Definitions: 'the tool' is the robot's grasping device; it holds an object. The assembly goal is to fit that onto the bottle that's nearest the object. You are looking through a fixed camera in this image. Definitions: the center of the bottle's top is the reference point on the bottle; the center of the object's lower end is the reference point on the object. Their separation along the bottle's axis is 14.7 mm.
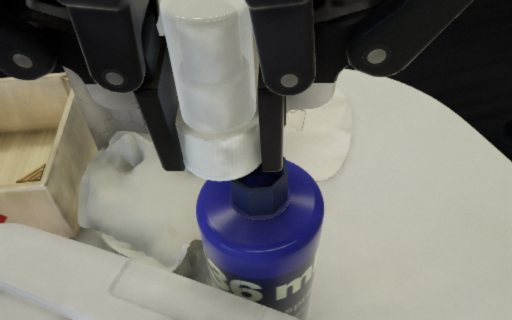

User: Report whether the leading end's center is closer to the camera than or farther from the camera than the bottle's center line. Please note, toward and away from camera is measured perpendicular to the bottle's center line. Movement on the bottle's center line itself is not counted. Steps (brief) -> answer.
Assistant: Leading end at (224, 149), bottle at (258, 168)
Gap along the axis ≈ 14.7 mm
Pushed straight on, it lands at (227, 178)
Its miss has a component of 7.6 px closer to the camera
Scale that way ≈ 2.09 px/mm
Offset = 7.6 / 2.09 = 3.6 mm
=> Closer
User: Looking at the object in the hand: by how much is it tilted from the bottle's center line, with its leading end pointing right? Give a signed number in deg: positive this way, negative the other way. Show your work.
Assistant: Leading end at (224, 149)
30 mm back along its center line: (214, 72)
If it were straight, that would be at (214, 71)
The difference has a component of 0.4 px left
At about 3.65 px/mm, that's 0.4 / 3.65 = 0.1 mm
Its top leans asin(0.1 / 30) = 0° that way
=> 0
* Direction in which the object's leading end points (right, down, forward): [0.03, 0.68, 0.73]
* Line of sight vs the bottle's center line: 42 degrees
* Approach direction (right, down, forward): [0.03, 0.69, 0.73]
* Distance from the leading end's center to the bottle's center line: 11.8 mm
